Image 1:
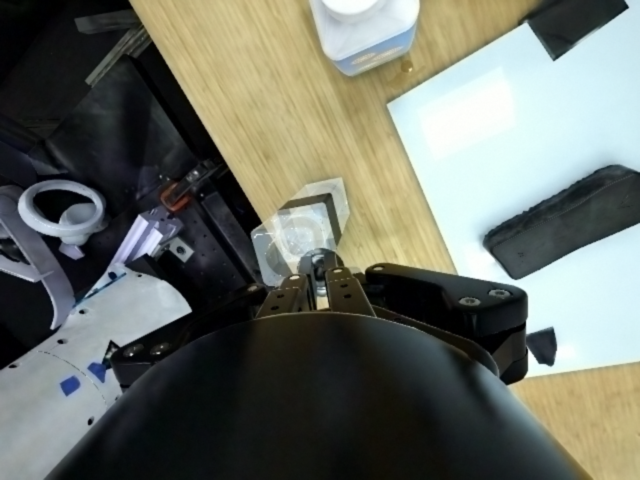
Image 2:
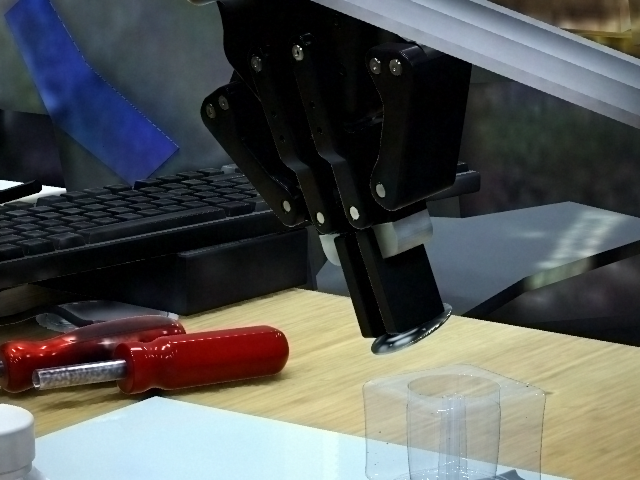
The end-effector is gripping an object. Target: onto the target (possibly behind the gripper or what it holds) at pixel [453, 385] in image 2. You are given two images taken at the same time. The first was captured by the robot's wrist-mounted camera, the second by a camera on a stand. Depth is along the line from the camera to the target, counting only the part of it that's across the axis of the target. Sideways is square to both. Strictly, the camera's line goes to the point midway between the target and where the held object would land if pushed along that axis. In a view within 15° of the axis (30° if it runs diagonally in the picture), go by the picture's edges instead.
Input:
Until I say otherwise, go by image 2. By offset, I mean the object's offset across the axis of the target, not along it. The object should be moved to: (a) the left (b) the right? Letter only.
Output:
b
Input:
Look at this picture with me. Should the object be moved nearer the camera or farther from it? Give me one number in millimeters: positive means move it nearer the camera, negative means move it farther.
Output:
+24 mm
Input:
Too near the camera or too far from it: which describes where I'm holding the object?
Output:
Too far from it.
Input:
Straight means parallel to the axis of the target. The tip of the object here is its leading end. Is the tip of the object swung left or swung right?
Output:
It's swung right.
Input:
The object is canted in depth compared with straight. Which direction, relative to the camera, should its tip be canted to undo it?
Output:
Toward the camera
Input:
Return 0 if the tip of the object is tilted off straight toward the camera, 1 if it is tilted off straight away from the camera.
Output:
1
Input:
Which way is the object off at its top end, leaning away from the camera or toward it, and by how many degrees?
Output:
Toward the camera, 4.9°
